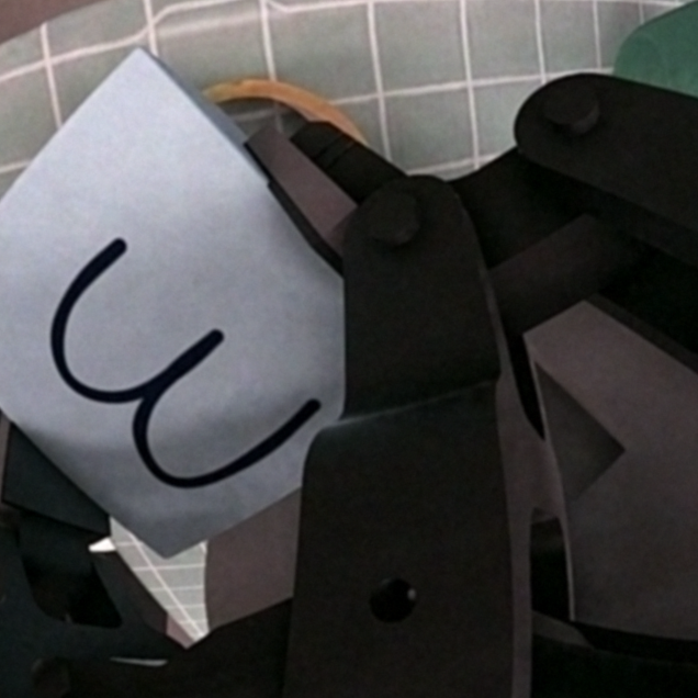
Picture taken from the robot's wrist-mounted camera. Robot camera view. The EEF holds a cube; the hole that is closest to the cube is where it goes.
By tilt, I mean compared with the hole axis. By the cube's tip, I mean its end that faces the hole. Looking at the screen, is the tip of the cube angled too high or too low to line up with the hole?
Too low
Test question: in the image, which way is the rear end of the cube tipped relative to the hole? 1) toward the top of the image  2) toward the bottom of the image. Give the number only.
1
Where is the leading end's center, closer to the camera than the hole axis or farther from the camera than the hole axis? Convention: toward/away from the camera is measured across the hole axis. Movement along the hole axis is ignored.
farther
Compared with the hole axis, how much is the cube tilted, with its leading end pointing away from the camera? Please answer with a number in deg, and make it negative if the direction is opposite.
-12
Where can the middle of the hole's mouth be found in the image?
[424, 444]
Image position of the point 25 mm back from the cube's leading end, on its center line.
[220, 326]
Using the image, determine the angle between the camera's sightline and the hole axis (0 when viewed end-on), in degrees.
41
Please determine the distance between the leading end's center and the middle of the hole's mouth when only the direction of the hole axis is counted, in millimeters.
25.1
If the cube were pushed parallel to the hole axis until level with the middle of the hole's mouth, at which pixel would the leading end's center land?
[360, 441]
